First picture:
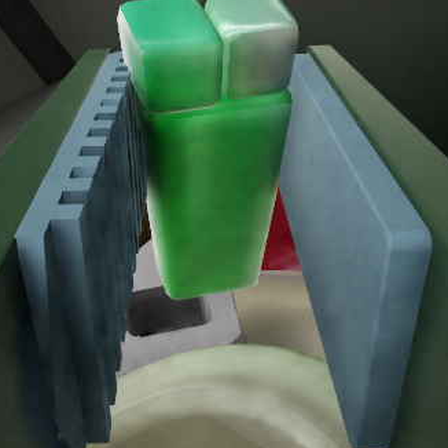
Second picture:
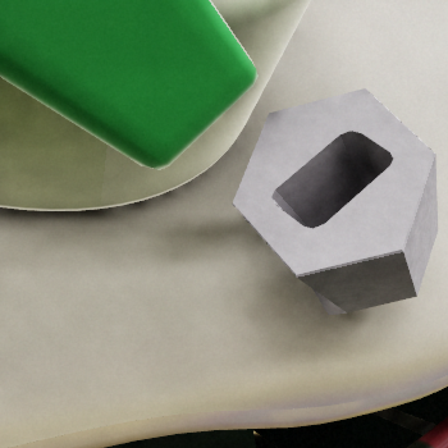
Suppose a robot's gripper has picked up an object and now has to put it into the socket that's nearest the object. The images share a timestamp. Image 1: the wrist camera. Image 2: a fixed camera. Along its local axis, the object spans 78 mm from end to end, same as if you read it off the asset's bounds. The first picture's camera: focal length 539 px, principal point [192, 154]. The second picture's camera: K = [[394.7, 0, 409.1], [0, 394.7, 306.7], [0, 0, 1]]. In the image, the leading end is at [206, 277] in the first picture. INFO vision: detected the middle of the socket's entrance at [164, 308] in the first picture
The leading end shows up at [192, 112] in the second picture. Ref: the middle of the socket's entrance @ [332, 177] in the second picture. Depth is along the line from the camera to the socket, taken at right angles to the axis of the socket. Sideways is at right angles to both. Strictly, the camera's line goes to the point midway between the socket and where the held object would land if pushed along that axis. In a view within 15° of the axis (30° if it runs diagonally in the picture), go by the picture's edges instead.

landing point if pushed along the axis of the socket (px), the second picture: [272, 198]
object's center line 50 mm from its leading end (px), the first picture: [214, 152]
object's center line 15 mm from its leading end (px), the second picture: [98, 26]
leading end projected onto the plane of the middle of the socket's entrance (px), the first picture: [211, 318]
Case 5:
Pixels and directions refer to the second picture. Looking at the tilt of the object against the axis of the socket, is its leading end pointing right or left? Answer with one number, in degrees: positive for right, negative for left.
4.1
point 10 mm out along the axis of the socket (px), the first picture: [160, 295]
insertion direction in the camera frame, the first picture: [0.07, 0.59, 0.81]
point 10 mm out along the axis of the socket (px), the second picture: [317, 151]
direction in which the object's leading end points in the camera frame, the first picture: [0.00, 0.58, 0.81]
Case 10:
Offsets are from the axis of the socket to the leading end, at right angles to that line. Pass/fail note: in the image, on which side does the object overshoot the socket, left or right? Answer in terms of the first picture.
Right
